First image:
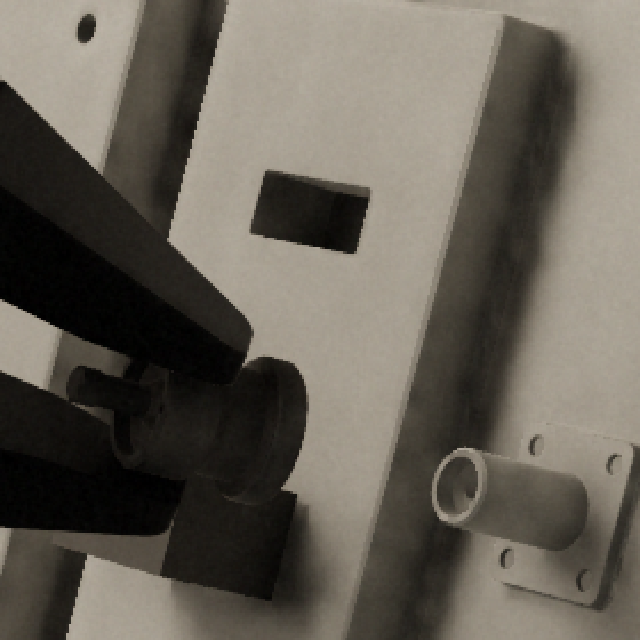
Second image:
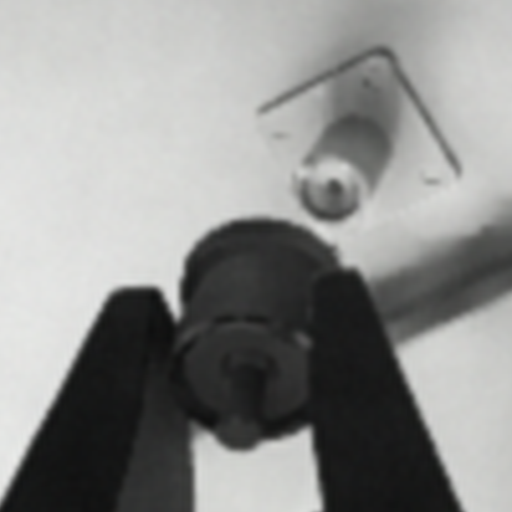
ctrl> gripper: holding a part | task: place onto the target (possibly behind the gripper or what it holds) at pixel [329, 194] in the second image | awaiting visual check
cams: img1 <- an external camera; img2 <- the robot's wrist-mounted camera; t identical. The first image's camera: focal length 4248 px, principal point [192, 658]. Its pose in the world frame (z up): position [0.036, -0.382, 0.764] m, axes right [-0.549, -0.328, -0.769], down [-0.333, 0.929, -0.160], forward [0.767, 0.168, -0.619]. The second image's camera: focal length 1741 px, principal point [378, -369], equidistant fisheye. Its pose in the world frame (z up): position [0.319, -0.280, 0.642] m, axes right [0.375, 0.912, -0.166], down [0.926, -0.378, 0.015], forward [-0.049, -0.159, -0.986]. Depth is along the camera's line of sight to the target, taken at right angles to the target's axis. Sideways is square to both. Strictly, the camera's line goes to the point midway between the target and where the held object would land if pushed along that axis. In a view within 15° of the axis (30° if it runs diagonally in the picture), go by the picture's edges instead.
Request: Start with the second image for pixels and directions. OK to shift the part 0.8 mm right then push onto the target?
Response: Not yet. Swing the part's tail end 12 degrees left and 7 degrees closer to the camera, pivoting on its leading end. Then make that move, and guide it straight on.
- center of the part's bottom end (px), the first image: [274, 434]
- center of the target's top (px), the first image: [456, 486]
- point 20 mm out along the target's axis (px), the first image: [311, 449]
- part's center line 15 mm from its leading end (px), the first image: [139, 399]
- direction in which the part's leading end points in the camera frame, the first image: [0.89, 0.20, 0.41]
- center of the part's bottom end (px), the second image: [265, 282]
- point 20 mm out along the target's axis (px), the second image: [287, 263]
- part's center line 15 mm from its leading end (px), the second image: [247, 383]
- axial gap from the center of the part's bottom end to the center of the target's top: 25.6 mm
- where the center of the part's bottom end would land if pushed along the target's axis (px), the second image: [322, 191]
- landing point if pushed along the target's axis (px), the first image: [461, 482]
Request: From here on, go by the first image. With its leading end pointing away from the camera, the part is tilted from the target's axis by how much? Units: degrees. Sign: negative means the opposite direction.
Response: -14
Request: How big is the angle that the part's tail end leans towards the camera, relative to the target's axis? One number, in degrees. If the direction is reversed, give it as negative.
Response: -14
